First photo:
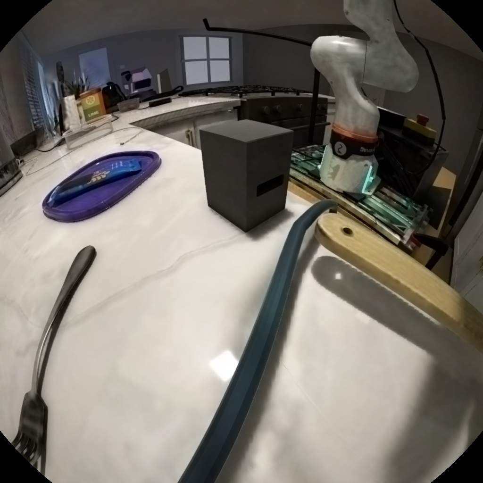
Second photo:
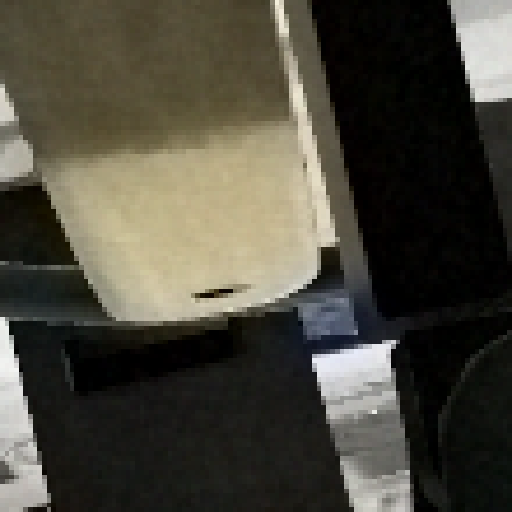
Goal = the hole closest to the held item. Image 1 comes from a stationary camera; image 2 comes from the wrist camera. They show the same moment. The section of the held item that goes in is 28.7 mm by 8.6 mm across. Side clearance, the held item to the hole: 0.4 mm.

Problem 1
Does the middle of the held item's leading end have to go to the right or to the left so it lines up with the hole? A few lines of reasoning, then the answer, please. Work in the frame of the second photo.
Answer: Leading end at (214, 286), hole at (153, 348)
Gap along the axis ≈ 46.4 mm
Pushed straight in, it lands at (207, 330)
Its miss has a component of 54.2 px to the right
Scale that way ≈ 6.13 px/mm
Offset = 54.2 / 6.13 = 8.8 mm
Answer: Left
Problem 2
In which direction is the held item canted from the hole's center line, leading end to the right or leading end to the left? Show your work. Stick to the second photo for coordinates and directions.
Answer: Leading end at (214, 286)
50 mm back along its center line: (191, 212)
If it were straight, that would be at (224, 219)
The difference has a component of 32.8 px to the left
At about 8.68 px/mm, that's 32.8 / 8.68 = 3.8 mm
Its tail end leans asin(3.8 / 50) = 4° that way, so its leading end points to the right
Answer: Right
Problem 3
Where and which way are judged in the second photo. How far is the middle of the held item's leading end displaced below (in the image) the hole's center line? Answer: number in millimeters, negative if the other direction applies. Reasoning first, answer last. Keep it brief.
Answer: Leading end at (214, 286), hole at (153, 348)
Gap along the axis ≈ 46.4 mm
Pushed straight in, it lands at (207, 330)
Its miss has a component of 17.1 px toward the top of the picture
Scale that way ≈ 5.94 px/mm
Offset = 17.1 / 5.94 = 2.9 mm
Answer: -2.9
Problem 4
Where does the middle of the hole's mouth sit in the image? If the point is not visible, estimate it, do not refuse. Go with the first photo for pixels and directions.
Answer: (270, 184)
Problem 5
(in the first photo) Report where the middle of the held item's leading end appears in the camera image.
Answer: (318, 221)
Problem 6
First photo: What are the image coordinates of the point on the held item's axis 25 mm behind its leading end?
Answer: (354, 242)
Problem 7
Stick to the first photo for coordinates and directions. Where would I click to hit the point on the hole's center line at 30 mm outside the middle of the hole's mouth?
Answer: (305, 202)
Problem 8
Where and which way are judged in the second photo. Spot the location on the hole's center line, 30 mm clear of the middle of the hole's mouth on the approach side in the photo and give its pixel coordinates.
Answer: (152, 323)
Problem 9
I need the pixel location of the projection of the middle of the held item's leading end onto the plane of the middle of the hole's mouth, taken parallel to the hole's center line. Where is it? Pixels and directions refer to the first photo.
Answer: (262, 190)
